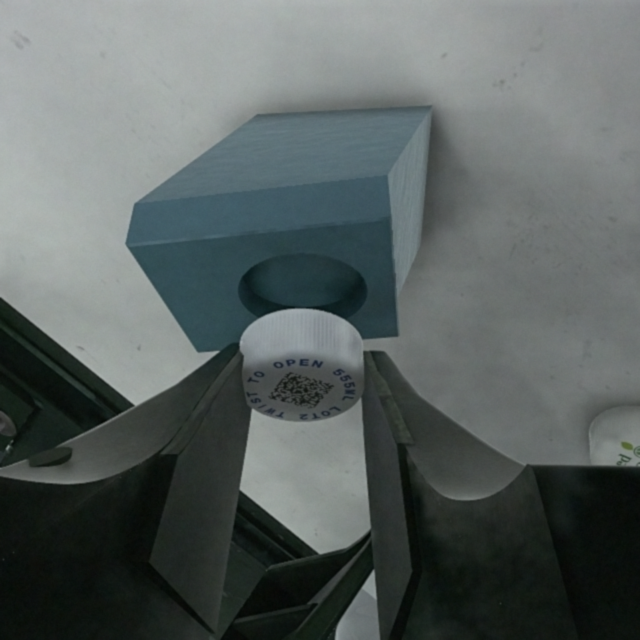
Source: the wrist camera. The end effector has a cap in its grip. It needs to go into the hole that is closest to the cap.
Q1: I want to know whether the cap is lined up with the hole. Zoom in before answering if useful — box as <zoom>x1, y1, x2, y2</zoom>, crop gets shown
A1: <zoom>160, 190, 420, 450</zoom>
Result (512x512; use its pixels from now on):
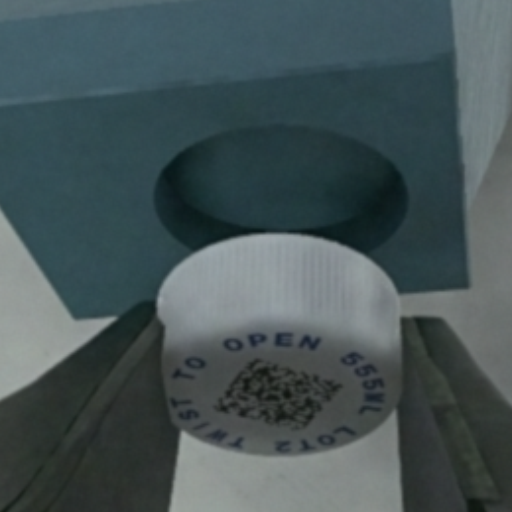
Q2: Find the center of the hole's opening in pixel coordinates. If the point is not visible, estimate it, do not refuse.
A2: x=281, y=205
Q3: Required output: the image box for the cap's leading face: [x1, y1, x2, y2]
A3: [157, 232, 399, 380]
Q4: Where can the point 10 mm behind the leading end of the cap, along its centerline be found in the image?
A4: x=277, y=379
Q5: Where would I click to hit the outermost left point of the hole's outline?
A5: x=153, y=203
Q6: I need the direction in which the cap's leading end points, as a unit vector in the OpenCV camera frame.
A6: [0.00, -0.76, 0.64]
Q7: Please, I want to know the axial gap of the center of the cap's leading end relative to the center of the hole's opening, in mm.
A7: 19.0 mm
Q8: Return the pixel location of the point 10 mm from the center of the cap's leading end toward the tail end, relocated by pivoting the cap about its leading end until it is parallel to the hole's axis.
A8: x=277, y=384
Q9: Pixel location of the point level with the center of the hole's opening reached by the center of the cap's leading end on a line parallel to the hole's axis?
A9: x=280, y=188
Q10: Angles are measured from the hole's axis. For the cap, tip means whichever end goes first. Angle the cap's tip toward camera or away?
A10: toward
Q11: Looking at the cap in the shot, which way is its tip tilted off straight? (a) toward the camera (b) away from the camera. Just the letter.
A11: b
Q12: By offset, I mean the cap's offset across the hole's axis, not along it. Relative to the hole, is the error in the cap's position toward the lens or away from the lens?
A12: Toward the lens
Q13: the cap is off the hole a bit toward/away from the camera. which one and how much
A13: toward, 3.8 mm
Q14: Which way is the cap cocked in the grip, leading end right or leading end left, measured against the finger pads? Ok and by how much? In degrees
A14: Left, 1 degree
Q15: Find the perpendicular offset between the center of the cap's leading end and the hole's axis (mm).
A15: 3.8 mm
